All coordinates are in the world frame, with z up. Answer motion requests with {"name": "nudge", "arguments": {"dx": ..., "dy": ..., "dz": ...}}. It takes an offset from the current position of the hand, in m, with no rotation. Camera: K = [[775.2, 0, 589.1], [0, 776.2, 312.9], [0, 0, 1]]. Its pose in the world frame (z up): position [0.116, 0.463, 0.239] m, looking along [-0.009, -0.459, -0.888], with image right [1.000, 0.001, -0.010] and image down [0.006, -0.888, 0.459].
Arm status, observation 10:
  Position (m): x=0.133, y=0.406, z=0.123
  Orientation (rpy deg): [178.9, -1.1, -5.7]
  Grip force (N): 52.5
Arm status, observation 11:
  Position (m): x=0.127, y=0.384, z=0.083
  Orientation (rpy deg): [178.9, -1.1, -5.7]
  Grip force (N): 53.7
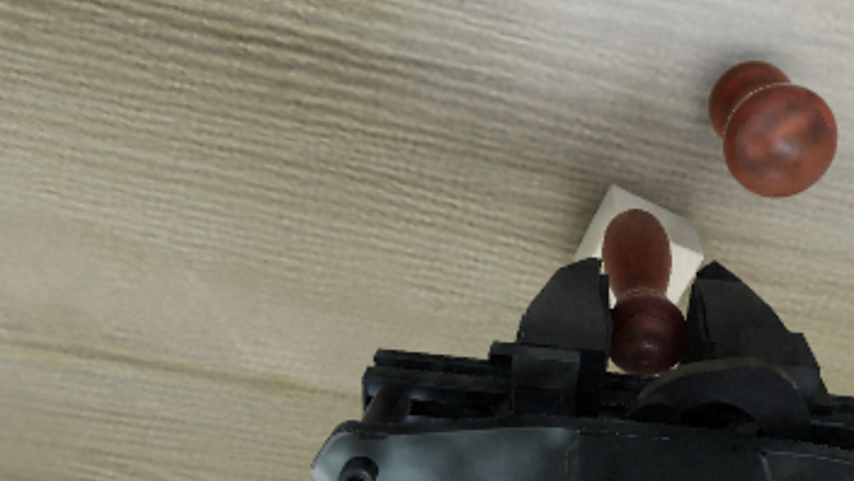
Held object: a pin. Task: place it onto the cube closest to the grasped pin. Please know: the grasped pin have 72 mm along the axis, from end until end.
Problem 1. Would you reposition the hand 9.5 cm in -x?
{"name": "nudge", "arguments": {"dx": -0.095, "dy": 0.000, "dz": 0.000}}
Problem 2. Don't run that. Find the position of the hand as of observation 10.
x=0.133, y=0.406, z=0.123
